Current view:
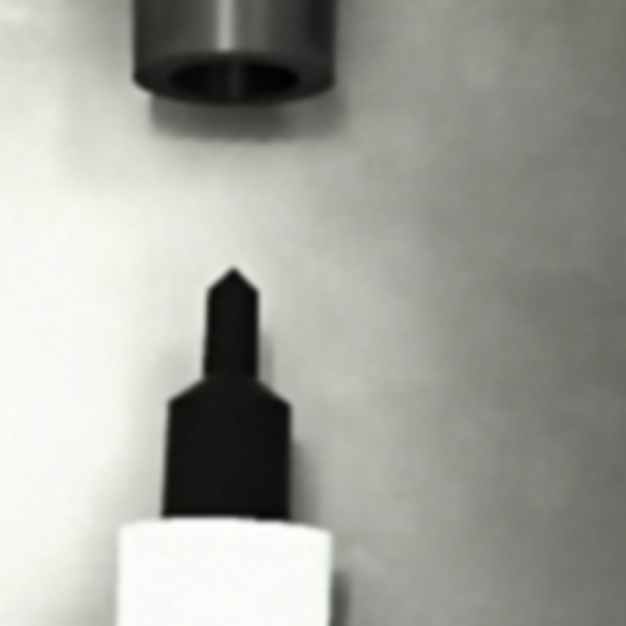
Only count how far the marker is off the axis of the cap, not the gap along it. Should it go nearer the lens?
No
